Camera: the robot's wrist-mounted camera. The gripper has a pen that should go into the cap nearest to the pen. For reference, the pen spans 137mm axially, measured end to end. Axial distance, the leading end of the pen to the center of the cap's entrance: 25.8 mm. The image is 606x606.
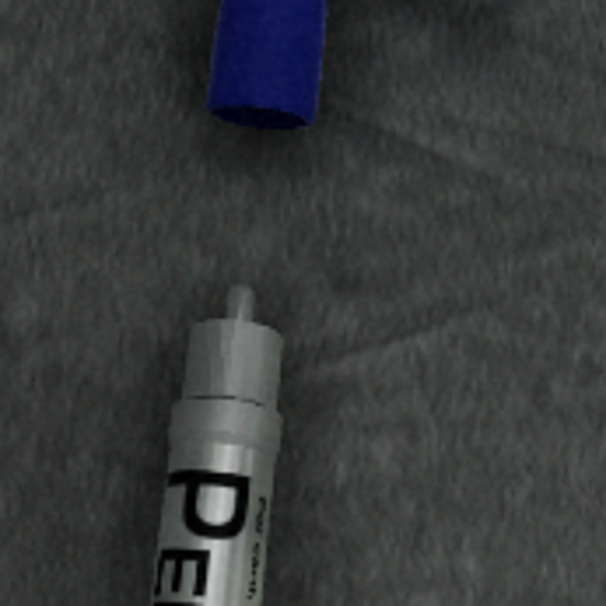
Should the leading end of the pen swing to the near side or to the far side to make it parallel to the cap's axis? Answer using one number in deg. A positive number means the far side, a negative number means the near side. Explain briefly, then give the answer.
If it were straight, the pen would be seen about 85° from end-on
It's seen about 69° from end-on
Its back end leans 85 - 69 = 16° to the near side, so its leading end points to the far side
Answer: -16
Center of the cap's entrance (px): [260, 117]
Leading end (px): [242, 284]
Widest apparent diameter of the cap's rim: 95 px
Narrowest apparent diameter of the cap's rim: 21 px
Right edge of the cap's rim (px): [307, 123]
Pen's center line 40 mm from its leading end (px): [211, 558]
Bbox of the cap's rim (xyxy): [213, 105, 307, 129]
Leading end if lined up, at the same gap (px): [240, 286]
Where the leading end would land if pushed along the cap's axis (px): [263, 111]
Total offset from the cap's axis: 4.3 mm
